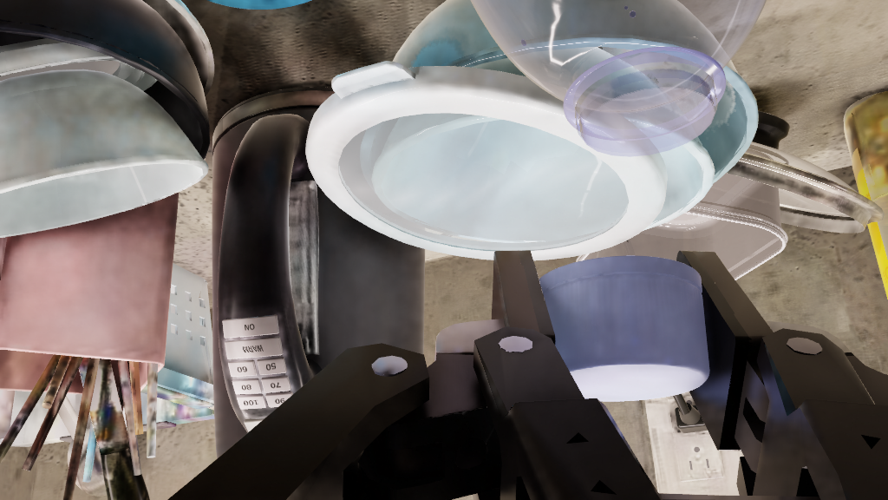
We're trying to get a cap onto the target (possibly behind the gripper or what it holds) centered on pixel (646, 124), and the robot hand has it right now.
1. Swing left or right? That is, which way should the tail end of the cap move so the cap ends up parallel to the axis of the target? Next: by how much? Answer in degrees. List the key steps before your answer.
Leading end at (615, 285)
10 mm back along its center line: (620, 338)
If it were straight, that would be at (623, 337)
The difference has a component of 3.0 px left
At about 5.68 px/mm, that's 3.0 / 5.68 = 0.5 mm
Its tail end leans asin(0.5 / 10) = 3° that way, so its leading end points right
So: Right, 3 degrees

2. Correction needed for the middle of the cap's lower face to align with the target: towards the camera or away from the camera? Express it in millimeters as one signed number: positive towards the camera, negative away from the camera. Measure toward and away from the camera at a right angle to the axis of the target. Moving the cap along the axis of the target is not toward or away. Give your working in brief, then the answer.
Leading end at (615, 285), target at (646, 124)
Gap along the axis ≈ 29.7 mm
Pushed straight on, it lands at (596, 144)
Its miss has a component of 11.1 px away from the camera
Scale that way ≈ 2.54 px/mm
Offset = 11.1 / 2.54 = 4.4 mm
So: +4.4
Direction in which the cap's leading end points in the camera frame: [0.00, -0.93, 0.38]
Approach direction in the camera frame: [-0.05, -0.92, 0.39]
